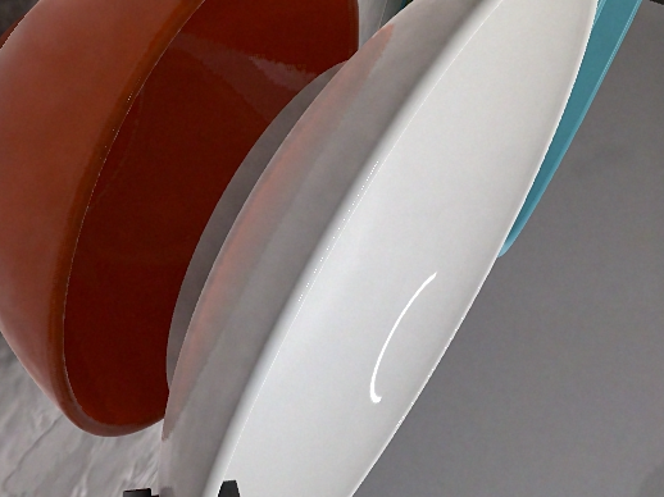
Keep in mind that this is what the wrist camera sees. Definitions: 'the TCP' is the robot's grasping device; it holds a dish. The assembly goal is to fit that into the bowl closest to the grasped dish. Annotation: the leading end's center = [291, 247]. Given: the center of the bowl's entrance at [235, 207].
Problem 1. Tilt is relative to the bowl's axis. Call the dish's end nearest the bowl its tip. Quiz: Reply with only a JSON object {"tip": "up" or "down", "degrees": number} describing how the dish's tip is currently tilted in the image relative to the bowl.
{"tip": "up", "degrees": 3}
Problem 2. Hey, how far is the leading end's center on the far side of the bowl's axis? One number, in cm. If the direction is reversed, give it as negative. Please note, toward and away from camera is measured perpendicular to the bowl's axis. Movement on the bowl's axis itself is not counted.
0.79
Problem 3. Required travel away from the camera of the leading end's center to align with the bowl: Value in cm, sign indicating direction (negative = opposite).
-0.79
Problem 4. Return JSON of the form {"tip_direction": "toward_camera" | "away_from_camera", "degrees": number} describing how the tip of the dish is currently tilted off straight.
{"tip_direction": "away_from_camera", "degrees": 3}
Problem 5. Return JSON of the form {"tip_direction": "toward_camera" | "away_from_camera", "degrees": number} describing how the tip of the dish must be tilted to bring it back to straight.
{"tip_direction": "toward_camera", "degrees": 3}
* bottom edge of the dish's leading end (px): [202, 415]
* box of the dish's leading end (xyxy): [166, 56, 393, 415]
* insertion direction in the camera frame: [-0.85, -0.44, 0.29]
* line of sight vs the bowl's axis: 68°
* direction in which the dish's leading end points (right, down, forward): [-0.81, -0.48, 0.33]
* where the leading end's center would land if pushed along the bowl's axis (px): [242, 223]
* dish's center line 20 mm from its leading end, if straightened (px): [370, 286]
